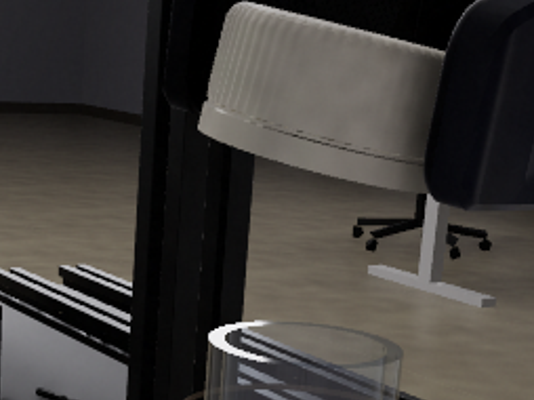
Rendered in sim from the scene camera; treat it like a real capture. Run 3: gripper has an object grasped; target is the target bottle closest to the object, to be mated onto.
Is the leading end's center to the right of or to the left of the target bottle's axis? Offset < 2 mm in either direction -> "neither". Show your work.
Leading end at (320, 157), target bottle at (305, 343)
Gap along the axis ≈ 23.9 mm
Pushed straight on, it lands at (303, 343)
Its miss has a component of 1.7 px to the left
Scale that way ≈ 7.73 px/mm
Offset = 1.7 / 7.73 = 0.2 mm
Answer: neither
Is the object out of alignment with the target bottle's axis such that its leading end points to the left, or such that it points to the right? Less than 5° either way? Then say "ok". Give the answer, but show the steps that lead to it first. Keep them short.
Leading end at (320, 157)
10 mm back along its center line: (342, 78)
If it were straight, that would be at (327, 76)
The difference has a component of 14.4 px to the right
At about 8.15 px/mm, that's 14.4 / 8.15 = 1.8 mm
Its upper end leans asin(1.8 / 10) = 10° that way, so its leading end points to the left
Answer: left
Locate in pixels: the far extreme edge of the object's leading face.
(321, 145)
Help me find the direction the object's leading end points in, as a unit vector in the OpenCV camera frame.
[-0.24, 0.93, 0.28]
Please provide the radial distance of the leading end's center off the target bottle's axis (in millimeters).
0.3 mm
